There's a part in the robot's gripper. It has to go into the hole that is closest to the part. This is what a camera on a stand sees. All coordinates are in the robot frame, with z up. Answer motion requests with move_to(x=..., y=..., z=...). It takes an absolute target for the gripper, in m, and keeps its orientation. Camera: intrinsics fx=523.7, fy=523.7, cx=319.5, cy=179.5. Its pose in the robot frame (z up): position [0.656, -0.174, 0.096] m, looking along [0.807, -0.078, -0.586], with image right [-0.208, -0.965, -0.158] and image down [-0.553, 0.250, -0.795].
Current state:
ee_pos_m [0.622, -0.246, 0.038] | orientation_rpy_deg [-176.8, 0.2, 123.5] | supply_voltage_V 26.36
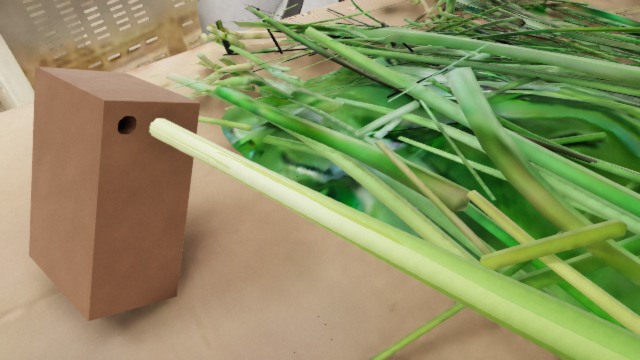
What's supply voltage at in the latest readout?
26.36 V
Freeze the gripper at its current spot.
move_to(x=0.622, y=-0.246, z=0.038)
